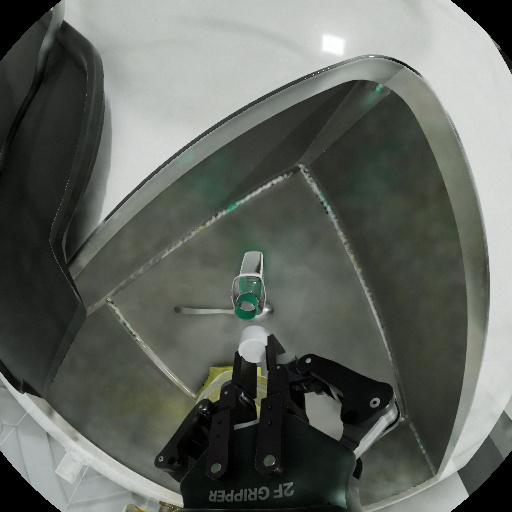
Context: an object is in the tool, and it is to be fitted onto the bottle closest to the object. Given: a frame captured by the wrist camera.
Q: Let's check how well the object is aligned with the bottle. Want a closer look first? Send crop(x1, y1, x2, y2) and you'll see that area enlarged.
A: crop(210, 270, 310, 370)
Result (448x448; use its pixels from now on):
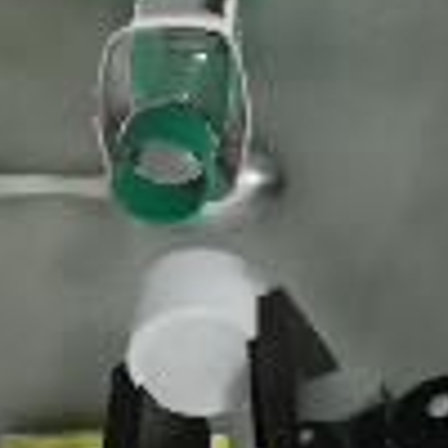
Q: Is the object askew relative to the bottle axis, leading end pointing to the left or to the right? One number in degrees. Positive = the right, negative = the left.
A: 0
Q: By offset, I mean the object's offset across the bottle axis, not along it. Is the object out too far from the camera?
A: Yes
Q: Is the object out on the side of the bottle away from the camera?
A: Yes
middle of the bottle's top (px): (160, 182)
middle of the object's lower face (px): (203, 302)
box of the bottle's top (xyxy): [110, 137, 211, 225]
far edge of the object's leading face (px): (195, 352)
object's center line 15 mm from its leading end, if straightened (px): (198, 356)
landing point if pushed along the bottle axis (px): (211, 218)
